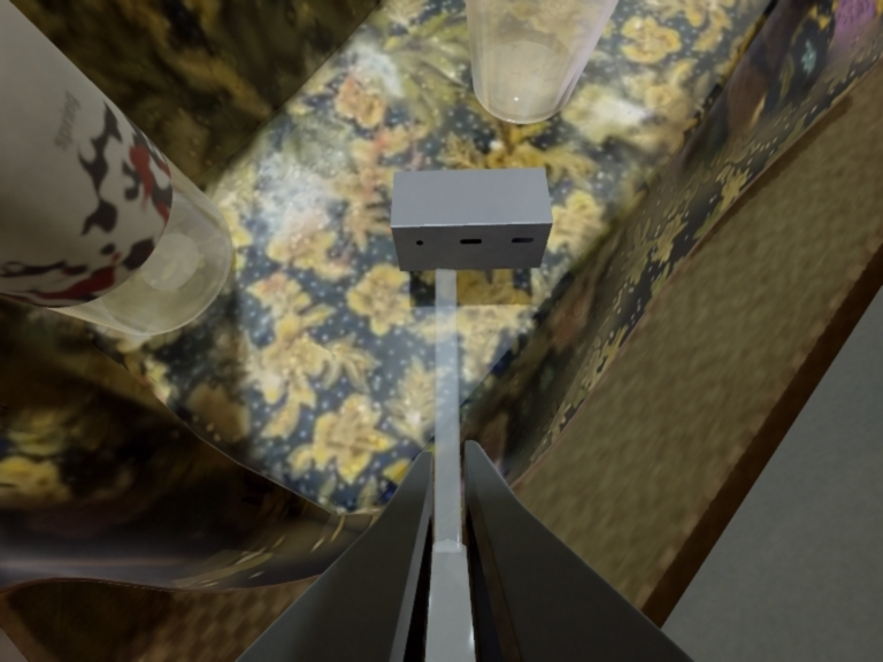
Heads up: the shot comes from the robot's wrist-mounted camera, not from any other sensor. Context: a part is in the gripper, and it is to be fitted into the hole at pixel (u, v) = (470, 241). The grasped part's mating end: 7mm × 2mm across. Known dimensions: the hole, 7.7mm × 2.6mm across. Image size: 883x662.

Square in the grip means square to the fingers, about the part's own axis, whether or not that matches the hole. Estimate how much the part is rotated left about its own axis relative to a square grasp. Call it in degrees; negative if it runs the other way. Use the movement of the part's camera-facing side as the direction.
-10
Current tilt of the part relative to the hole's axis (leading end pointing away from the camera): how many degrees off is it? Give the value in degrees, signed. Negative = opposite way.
0
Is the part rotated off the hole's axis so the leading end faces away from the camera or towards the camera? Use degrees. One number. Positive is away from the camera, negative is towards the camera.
0
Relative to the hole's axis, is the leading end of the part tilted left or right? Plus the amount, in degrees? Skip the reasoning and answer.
0°
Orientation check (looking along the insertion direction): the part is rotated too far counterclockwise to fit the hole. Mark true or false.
False
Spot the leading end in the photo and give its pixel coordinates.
[445, 270]
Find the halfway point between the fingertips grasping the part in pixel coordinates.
[448, 464]
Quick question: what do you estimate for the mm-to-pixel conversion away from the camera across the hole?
1.8
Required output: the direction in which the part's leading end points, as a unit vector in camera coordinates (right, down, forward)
[-0.01, -0.89, 0.45]
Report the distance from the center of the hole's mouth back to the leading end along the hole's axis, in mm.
12 mm
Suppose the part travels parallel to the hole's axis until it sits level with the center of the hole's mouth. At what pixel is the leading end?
[445, 242]
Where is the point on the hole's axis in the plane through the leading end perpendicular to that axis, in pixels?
[472, 269]
